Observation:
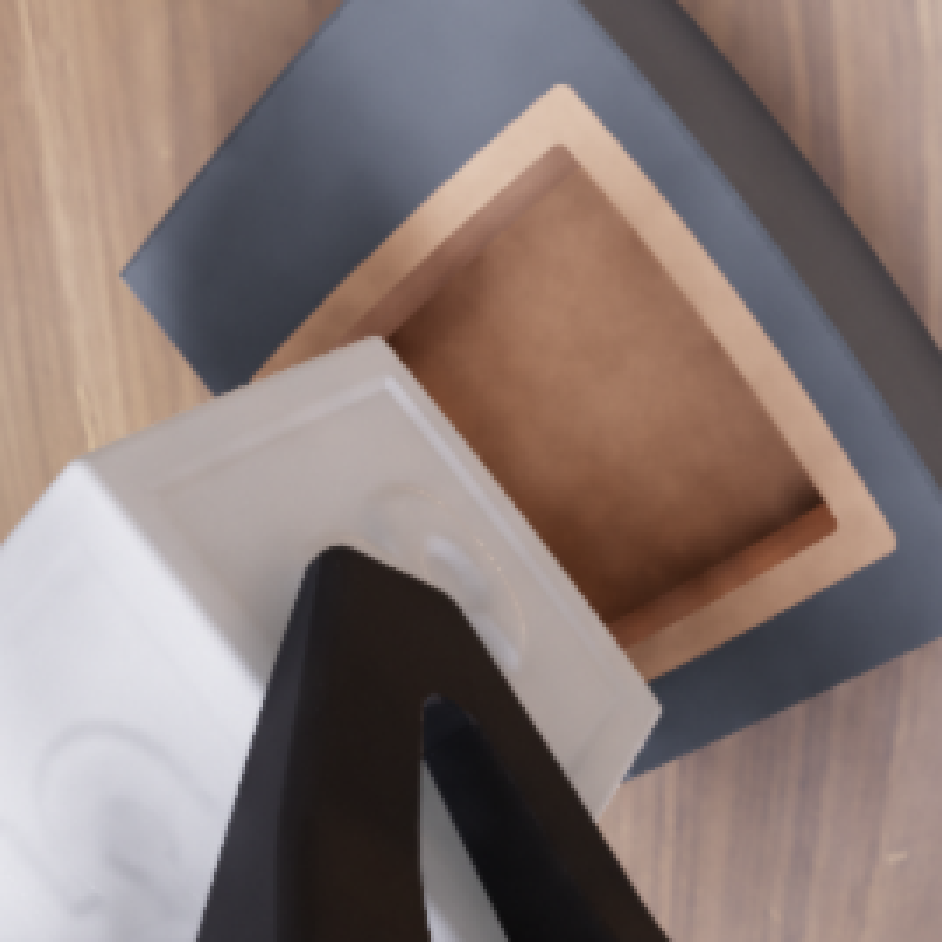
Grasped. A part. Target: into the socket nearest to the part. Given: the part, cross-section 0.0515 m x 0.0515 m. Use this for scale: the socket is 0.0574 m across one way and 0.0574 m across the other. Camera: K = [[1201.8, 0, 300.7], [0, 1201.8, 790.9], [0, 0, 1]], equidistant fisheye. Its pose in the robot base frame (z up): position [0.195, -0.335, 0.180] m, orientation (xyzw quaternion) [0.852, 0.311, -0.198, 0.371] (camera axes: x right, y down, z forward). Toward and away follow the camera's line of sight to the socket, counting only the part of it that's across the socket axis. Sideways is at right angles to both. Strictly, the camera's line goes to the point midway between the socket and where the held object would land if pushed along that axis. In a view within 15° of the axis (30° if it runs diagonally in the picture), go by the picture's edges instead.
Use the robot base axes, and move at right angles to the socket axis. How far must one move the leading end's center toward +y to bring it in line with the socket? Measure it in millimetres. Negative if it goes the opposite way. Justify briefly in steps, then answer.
Move toward the bottom of the picture ≈ -5.8 mm, along [0.97, -0.26, 0.00]
Move further from the camera ≈ -15.0 mm, along [-0.26, -0.97, 0.00]
y: -5.8 × -0.26 + -15.0 × -0.97 = 16.1 mm
Final answer: 16.1
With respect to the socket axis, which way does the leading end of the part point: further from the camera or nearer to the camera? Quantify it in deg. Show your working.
If it were straight, the part would be seen about 42° from end-on
It's seen about 36° from end-on
Its tail end leans 42 - 36 = 6° nearer to the camera, so its leading end points further from the camera
Final answer: further, 6°
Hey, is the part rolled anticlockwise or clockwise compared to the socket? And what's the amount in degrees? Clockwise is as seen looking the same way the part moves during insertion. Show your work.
Across its leading end, its midline runs from (240, 462) to (501, 799)
Matched to the socket, that would run from (242, 460) to (498, 801)
So it's rolled about 1° anticlockwise
Final answer: anticlockwise, 1°
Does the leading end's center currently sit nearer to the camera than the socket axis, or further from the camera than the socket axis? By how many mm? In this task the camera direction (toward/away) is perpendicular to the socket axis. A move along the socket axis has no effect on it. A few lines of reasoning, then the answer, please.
Leading end at (373, 631), socket at (542, 446)
Gap along the axis ≈ 31.3 mm
Pushed straight in, it lands at (492, 537)
Its miss has a component of 93.7 px further from the camera
Scale that way ≈ 6.23 px/mm
Offset = 93.7 / 6.23 = 15.0 mm
Final answer: further, 15.0 mm
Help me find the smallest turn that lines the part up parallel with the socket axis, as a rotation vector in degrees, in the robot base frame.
[6, -3, 0]
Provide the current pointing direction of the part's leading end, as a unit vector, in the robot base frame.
[-0.04, -0.10, -0.99]
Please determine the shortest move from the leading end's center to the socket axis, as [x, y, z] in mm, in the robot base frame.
[-1.8, 16.0, 0.0]
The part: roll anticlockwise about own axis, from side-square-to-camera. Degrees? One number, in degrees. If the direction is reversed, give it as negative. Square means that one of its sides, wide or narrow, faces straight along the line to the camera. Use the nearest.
-3
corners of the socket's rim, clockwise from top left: (285, 390), (560, 135), (845, 529), (519, 707)
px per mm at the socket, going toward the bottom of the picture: 7.7
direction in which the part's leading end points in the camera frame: [0.49, -0.48, 0.73]
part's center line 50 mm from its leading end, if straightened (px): (82, 863)
